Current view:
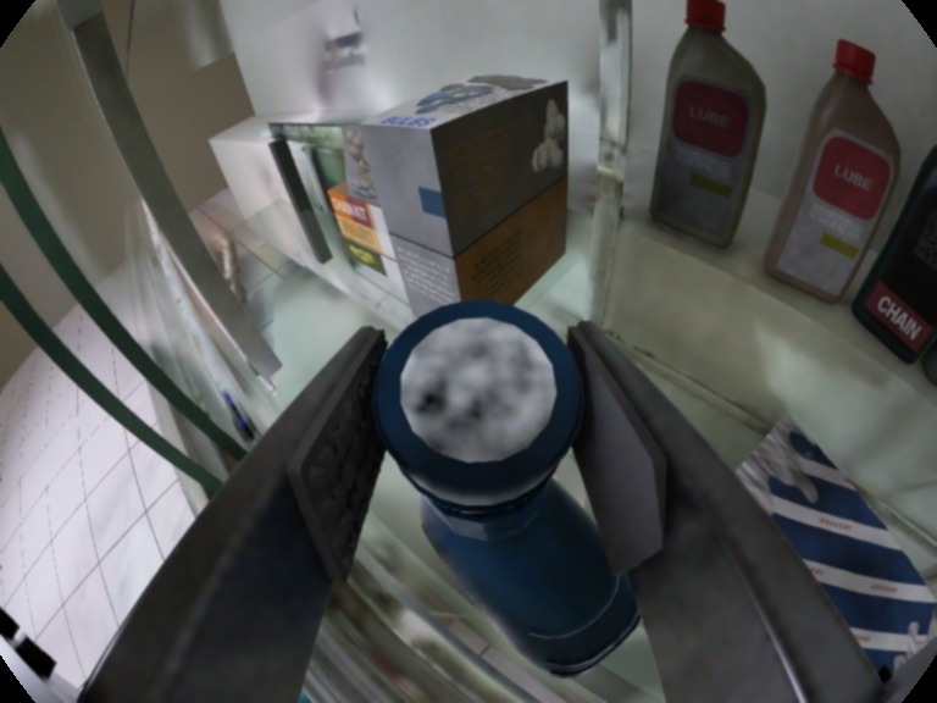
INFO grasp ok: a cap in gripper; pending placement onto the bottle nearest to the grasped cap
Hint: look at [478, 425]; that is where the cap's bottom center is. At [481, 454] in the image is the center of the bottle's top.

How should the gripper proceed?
Tilt the cap's back end 3° to the left and 14° further from the camera, pivoting on its bottom. Shift the cap 1 mm to the left and 3 mm nearer to the camera. Then slide it straight on.
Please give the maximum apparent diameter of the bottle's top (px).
140 px
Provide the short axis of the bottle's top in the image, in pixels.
125 px
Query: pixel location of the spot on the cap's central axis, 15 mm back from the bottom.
[478, 403]
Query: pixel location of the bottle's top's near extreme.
[495, 521]
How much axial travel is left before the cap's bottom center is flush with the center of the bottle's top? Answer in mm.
10 mm
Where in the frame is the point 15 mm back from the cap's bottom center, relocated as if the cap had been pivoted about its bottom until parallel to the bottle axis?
[470, 389]
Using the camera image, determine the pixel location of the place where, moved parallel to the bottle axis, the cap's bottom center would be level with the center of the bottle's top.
[481, 443]
